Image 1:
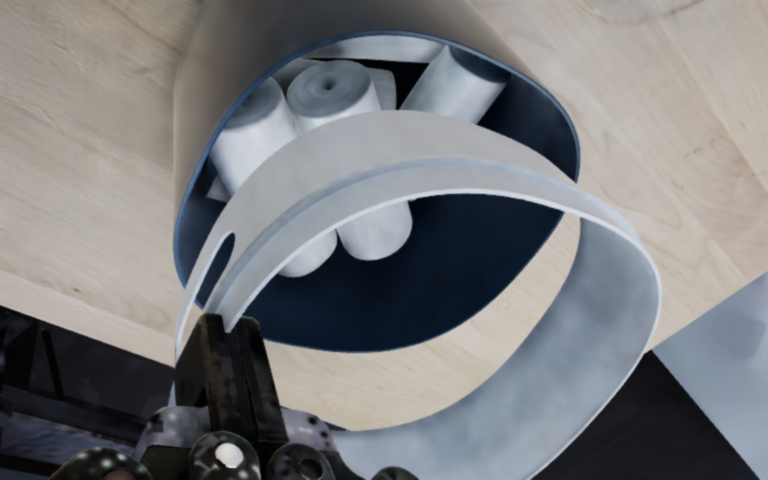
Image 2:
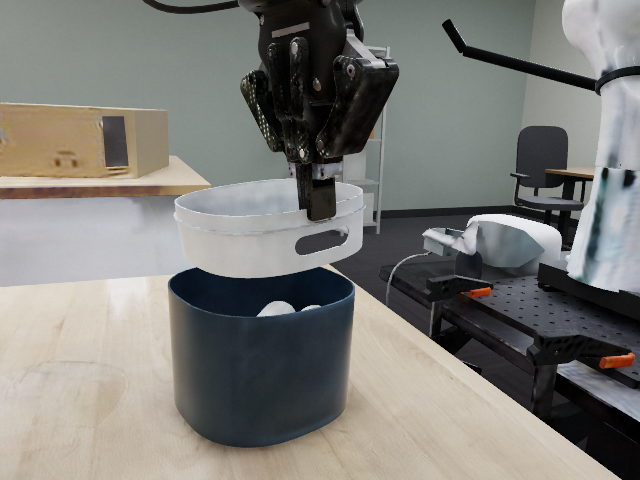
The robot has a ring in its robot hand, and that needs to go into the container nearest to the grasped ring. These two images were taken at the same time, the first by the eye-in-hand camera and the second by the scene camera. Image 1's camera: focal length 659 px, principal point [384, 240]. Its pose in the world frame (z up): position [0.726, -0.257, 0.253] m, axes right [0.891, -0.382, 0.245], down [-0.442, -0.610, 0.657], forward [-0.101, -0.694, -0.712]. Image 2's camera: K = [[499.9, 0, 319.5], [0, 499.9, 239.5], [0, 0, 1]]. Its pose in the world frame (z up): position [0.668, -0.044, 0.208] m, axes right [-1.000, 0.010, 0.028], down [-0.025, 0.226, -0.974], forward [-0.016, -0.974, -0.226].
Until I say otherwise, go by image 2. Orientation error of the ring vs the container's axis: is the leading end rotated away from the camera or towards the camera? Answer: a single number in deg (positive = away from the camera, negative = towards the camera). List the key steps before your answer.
If it were straight, the ring would be seen about 76° from end-on
It's seen about 74° from end-on
Its back end leans 76 - 74 = 2° towards the camera, so its leading end points away from the camera
Answer: 2
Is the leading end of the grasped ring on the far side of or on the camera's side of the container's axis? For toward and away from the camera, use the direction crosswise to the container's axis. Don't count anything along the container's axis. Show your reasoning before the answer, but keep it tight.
Image 2: leading end at [272, 246], container at [262, 283]
Image 1: leading end at [389, 300], container at [383, 223]
Let g be the gap along the axis, d the offset away from image 2's camera, and s the offset to the right in image 2
s ≈ 8.1 mm
In image 2 it looks 27.9 mm out along the axis: 0.95 g + 0.31 d = 27.9
In image 1 it looks 23.5 mm out along the axis: 0.68 g + 0.71 d + 0.16 s = 23.5
Solving: g = 27.9 mm, d = 4.6 mm
Answer: Far side
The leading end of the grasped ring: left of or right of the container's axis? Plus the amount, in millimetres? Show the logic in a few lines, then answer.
Leading end at [272, 246], container at [262, 283]
Gap along the axis ≈ 28.0 mm
Pushed straight in, it lands at [272, 281]
Its miss has a component of 10.6 px right
Scale that way ≈ 1.3 px/mm
Offset = 10.6 / 1.3 = 8.2 mm
Answer: Right, 8.2 mm
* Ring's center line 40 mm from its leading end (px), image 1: [433, 395]
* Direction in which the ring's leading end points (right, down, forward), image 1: [-0.30, -0.59, 0.75]
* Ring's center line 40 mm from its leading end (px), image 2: [268, 195]
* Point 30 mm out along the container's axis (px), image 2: [262, 245]
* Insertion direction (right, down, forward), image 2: [-0.03, 0.97, 0.23]
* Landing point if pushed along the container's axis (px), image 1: [369, 242]
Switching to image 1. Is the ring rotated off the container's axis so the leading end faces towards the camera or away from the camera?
Away
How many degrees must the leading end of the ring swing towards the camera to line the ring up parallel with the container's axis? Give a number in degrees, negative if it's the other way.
4
